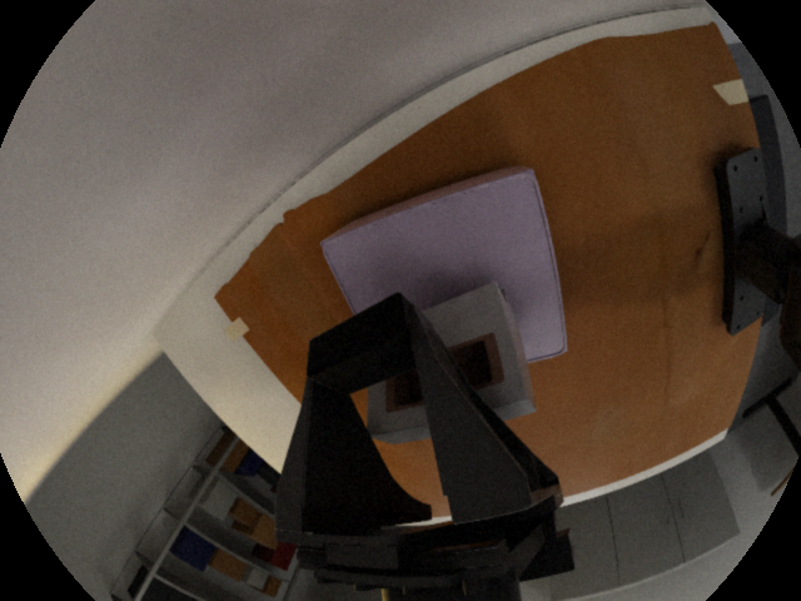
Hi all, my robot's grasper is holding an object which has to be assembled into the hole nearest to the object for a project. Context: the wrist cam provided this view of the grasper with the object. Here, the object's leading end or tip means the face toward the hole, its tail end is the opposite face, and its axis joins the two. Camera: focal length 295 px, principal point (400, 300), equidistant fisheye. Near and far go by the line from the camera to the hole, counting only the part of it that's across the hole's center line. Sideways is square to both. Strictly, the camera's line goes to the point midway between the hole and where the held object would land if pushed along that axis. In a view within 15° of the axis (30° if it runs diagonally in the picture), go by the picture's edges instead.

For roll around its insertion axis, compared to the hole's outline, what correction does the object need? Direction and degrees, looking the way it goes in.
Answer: Clockwise 5°
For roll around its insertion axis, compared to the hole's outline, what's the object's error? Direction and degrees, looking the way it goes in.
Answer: Counterclockwise 5°
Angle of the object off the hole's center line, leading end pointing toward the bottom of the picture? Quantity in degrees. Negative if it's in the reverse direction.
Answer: -1
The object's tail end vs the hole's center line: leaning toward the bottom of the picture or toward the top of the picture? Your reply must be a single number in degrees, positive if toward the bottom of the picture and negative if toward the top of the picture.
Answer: 1
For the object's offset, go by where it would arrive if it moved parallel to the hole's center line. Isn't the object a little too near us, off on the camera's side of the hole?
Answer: No
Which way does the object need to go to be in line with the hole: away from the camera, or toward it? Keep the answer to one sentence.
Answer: It needs to go toward the camera.
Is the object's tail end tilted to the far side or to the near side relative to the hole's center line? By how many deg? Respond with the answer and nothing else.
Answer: 0°
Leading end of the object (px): (386, 361)
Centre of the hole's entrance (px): (438, 375)
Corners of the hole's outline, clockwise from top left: (394, 369), (484, 339), (492, 380), (394, 407)
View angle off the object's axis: 44°
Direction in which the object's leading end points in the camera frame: [0.55, 0.53, 0.65]
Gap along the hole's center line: 25.9 mm
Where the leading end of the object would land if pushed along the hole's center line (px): (415, 381)
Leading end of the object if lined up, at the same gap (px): (411, 354)
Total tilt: 1°
